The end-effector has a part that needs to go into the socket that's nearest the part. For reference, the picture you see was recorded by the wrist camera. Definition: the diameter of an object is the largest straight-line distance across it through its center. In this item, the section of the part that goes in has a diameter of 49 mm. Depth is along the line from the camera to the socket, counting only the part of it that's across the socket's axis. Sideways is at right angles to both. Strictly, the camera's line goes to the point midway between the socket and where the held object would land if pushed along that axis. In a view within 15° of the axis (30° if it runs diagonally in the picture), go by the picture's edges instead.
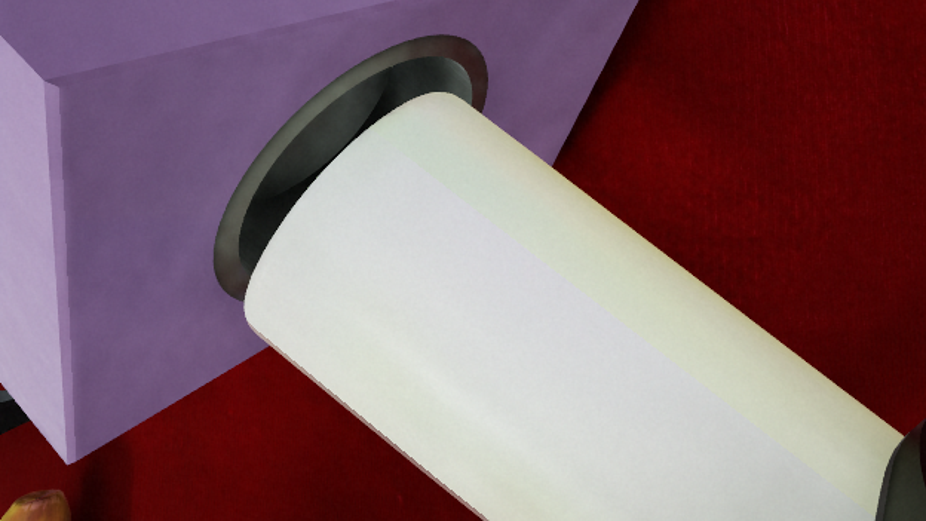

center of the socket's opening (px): (367, 175)
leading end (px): (358, 208)
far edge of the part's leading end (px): (387, 234)
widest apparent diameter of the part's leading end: 308 px
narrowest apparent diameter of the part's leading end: 96 px
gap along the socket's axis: 6.9 mm
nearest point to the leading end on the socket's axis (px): (394, 200)
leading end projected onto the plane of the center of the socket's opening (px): (330, 181)
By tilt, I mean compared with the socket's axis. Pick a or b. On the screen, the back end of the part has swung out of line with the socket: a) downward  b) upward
b
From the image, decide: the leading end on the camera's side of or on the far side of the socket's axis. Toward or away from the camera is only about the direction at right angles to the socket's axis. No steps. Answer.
camera's side
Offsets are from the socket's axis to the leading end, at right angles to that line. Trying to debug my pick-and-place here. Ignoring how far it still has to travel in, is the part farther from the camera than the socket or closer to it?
Closer
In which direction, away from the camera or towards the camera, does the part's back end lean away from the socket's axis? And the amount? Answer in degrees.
away, 7°
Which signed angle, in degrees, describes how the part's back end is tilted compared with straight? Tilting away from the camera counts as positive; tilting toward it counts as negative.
+7°
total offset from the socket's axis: 9.6 mm
